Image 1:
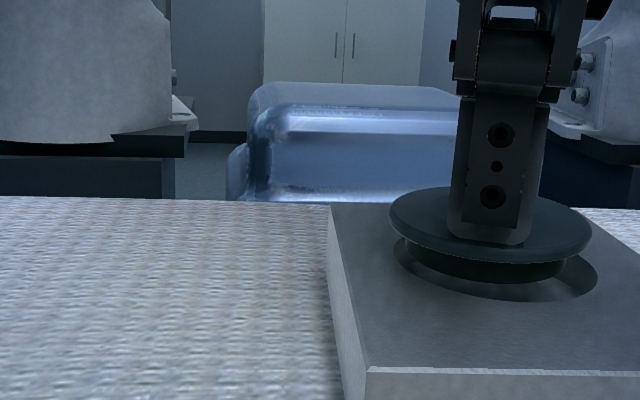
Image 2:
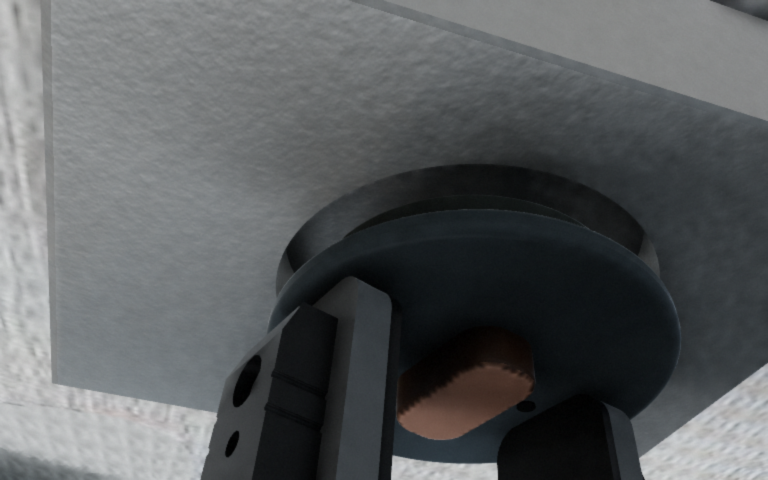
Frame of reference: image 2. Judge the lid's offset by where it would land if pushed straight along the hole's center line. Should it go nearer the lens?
No
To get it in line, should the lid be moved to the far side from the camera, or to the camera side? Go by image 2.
To the far side from the camera, 3.9 mm.
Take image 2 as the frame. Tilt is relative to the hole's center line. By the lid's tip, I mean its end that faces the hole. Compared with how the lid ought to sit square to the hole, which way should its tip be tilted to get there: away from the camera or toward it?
Toward it
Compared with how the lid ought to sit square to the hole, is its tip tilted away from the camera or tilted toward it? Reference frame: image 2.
Away from the camera
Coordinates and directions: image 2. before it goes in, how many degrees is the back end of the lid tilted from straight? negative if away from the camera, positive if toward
+1.6°
